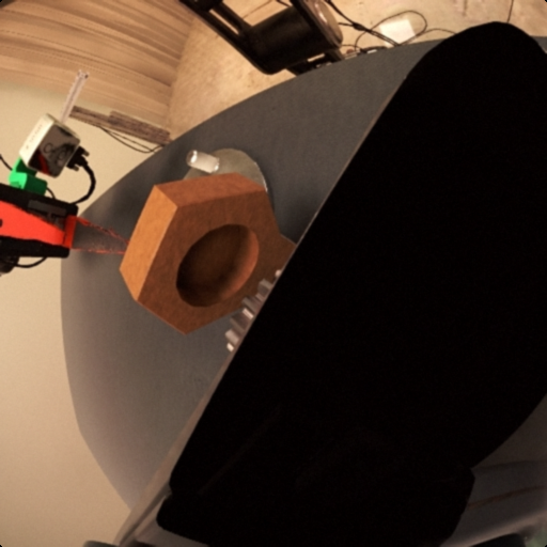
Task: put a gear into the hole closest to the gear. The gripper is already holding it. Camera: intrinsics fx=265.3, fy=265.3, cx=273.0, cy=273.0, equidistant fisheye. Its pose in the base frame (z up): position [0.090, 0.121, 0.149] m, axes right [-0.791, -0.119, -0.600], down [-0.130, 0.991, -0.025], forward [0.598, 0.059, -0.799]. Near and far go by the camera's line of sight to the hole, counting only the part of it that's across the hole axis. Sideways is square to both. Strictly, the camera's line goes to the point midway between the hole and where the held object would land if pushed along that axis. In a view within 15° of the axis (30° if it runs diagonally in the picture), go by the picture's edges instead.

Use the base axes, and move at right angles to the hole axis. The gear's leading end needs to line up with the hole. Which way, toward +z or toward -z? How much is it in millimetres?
6 mm +z
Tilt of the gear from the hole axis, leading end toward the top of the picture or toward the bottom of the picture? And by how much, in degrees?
2° down
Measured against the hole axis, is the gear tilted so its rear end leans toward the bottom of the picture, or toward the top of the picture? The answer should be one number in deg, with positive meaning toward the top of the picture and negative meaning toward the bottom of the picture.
2
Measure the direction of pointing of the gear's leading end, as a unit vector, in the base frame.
[0.90, -0.42, 0.06]
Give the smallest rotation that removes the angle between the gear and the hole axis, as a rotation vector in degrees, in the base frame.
[1, 3, -1]
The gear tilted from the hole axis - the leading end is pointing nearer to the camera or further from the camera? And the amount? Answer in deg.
2° nearer
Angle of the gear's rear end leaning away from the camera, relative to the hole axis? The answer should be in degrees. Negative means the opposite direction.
2
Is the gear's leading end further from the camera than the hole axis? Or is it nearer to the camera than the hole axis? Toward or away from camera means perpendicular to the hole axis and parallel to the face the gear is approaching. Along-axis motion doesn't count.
Further
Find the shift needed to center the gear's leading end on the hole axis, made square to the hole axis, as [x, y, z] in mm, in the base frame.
[-1.1, -2.3, 5.6]
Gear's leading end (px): [265, 311]
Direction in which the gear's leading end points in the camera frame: [-0.70, -0.54, 0.47]
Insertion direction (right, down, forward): [-0.66, -0.55, 0.51]
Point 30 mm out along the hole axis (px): [264, 311]
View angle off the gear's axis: 66°
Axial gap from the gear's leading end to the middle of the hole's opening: 27 mm
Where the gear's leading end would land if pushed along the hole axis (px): [227, 273]
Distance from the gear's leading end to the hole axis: 6 mm
